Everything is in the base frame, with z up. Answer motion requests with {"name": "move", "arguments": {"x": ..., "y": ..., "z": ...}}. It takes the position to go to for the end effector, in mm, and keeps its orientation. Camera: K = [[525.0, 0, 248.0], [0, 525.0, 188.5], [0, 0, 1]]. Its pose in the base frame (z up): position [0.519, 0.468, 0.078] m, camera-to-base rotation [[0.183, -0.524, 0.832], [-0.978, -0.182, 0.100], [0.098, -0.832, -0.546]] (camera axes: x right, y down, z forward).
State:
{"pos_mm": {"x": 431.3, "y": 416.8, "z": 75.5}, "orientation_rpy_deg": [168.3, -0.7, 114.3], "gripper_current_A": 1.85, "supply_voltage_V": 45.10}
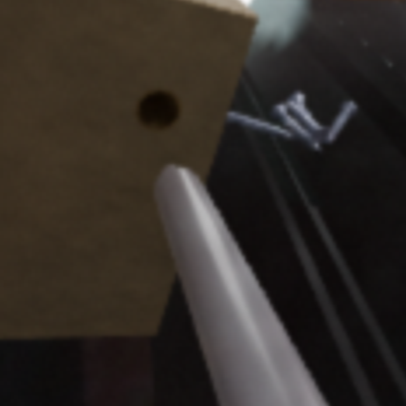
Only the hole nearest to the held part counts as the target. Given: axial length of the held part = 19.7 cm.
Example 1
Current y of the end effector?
416.8
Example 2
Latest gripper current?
1.85 A
